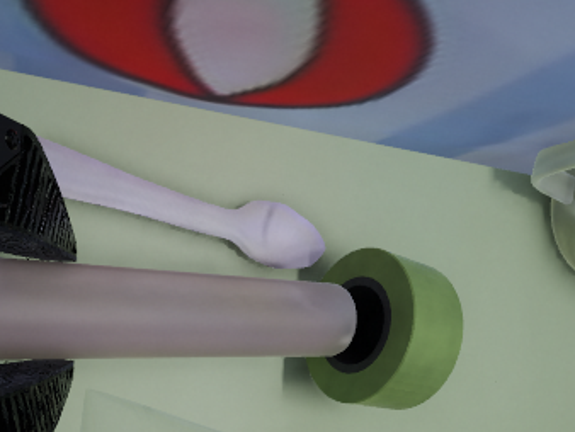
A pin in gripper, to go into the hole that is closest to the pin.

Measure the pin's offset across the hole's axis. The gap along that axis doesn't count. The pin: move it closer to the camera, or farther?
Farther
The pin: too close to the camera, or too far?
Too close
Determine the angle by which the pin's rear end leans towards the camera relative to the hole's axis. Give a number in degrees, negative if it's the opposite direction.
0
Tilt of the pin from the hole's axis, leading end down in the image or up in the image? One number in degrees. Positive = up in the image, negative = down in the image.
9
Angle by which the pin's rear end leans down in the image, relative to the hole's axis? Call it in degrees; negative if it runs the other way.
9
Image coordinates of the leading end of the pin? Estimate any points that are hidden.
[334, 320]
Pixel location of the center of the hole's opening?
[353, 324]
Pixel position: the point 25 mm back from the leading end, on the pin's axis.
[285, 318]
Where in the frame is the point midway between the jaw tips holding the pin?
[62, 310]
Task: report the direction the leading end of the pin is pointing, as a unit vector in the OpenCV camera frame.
[0.81, -0.01, 0.59]
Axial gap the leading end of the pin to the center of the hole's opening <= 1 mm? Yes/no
No
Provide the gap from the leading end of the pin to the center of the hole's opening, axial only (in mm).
13.5
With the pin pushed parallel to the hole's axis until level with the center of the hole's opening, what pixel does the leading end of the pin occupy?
[357, 325]
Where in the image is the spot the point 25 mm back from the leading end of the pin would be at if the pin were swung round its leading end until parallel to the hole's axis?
[287, 308]
